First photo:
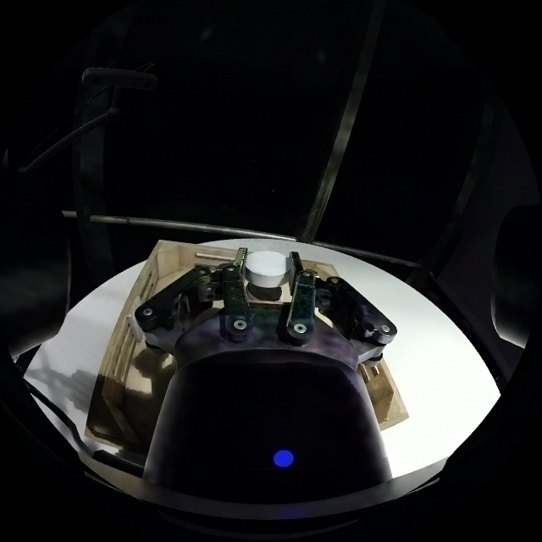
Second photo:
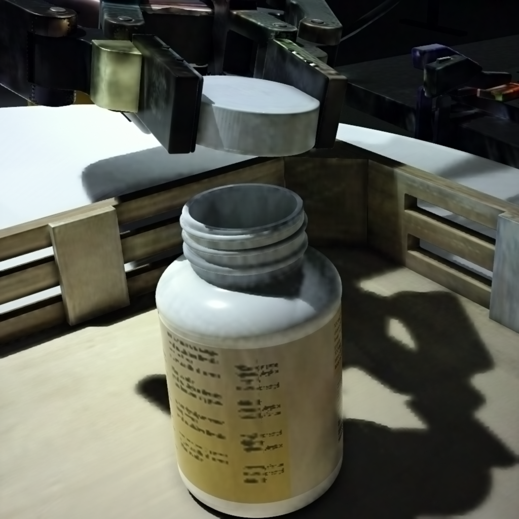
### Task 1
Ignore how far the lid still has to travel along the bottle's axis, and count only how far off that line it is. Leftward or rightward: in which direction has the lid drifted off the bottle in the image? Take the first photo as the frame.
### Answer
Leftward
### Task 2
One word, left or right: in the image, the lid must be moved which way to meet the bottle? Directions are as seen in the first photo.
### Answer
right
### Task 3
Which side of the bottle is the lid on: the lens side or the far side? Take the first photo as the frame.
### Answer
the lens side
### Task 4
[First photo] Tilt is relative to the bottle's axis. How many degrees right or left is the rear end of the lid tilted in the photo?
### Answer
10° left.
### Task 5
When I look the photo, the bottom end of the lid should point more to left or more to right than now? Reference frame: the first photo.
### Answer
left
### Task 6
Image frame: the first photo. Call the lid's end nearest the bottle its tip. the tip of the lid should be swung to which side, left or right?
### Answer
left
